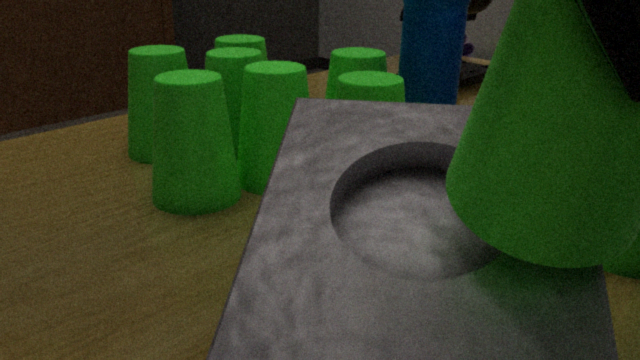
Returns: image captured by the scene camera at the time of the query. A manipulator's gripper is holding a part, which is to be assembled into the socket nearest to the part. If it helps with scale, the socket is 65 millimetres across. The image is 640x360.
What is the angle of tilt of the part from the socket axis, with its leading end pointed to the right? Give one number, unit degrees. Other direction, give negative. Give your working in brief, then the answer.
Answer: Leading end at (539, 195)
50 mm back along its center line: (591, 62)
If it were straight, that would be at (572, 68)
The difference has a component of 19.4 px to the right
At about 3.98 px/mm, that's 19.4 / 3.98 = 4.9 mm
Its tail end leans asin(4.9 / 50) = 6° that way, so its leading end points to the left
So: -6
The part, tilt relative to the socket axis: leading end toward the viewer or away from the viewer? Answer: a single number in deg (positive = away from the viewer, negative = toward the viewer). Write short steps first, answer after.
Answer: If it were straight, the part would be seen about 45° from end-on
It's seen about 50° from end-on
Its tail end leans 50 - 45 = 5° away from the viewer, so its leading end points toward the viewer
So: -5
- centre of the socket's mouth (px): (421, 203)
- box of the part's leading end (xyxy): [445, 137, 639, 268]
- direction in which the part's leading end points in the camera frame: [-0.03, 0.74, 0.68]
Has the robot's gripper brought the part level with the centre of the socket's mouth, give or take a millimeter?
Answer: no
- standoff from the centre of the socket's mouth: 9.6 mm
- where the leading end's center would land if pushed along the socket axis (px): (534, 214)
